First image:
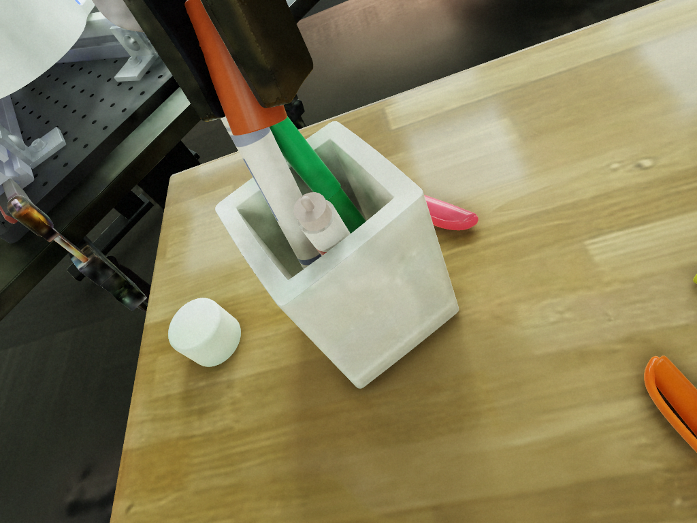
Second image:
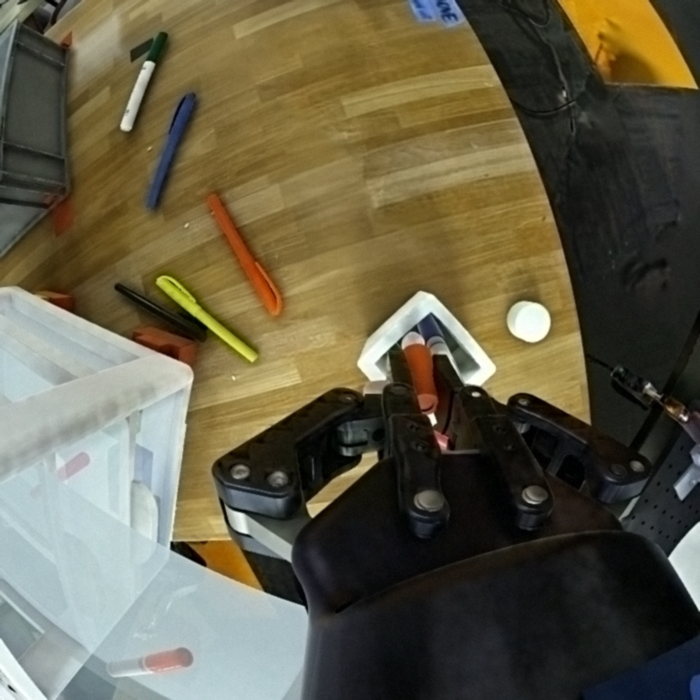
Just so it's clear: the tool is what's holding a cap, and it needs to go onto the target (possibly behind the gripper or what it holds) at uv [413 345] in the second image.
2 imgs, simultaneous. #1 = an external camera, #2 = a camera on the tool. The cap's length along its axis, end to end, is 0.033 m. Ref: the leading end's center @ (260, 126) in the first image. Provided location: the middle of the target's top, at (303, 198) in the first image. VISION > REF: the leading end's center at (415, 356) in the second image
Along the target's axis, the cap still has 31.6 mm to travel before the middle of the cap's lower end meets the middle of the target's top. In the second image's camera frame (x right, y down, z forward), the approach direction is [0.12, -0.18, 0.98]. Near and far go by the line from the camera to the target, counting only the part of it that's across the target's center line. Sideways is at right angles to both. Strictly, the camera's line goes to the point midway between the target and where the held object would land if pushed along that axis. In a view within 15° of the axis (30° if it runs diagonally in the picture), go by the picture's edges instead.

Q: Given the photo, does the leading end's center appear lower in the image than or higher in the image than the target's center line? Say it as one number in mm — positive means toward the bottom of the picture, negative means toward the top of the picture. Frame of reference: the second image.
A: 0

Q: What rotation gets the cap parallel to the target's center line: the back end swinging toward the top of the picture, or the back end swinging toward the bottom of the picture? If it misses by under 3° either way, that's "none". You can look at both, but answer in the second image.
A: Up

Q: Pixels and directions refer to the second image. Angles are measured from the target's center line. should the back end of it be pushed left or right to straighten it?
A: left

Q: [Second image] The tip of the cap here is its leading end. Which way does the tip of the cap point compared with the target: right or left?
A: Left

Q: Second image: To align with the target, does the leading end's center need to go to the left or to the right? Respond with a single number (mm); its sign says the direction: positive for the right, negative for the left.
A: 0
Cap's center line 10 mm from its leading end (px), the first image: (247, 89)
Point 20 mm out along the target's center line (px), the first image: (277, 155)
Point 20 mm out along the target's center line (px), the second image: (415, 352)
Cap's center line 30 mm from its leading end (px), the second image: (423, 400)
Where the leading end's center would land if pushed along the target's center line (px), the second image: (412, 345)
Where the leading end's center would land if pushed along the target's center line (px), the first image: (305, 198)
